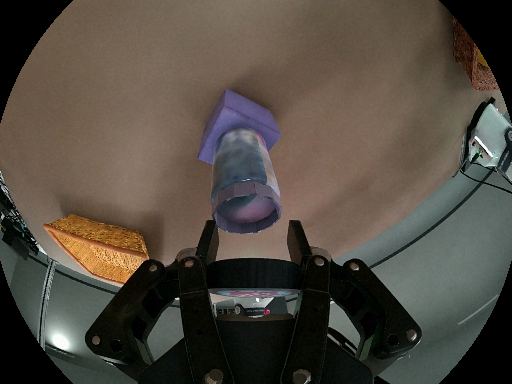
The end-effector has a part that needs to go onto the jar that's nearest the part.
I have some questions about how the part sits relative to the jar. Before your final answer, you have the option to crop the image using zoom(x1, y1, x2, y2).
zoom(160, 180, 320, 340)
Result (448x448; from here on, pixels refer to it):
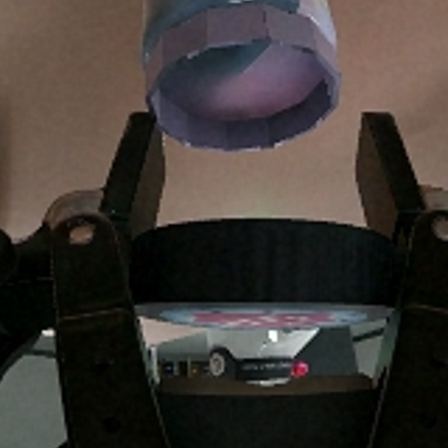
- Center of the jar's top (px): (245, 103)
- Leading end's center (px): (263, 254)
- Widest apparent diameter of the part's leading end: 263 px
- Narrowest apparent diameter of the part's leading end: 61 px
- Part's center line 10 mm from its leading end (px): (262, 303)

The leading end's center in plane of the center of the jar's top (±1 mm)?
No
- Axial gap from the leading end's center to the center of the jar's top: 35.4 mm
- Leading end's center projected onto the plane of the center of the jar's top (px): (245, 110)
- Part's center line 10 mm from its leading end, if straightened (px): (269, 302)

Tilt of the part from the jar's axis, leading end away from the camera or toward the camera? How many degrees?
Toward, 4°

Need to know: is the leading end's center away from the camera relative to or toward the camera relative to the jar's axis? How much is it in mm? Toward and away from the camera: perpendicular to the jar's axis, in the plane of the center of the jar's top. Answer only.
Away, 2.5 mm

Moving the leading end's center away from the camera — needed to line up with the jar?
No

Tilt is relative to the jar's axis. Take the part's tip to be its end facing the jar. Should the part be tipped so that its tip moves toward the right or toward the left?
Its tip should move toward the left.

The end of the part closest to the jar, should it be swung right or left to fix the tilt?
It should be swung left.
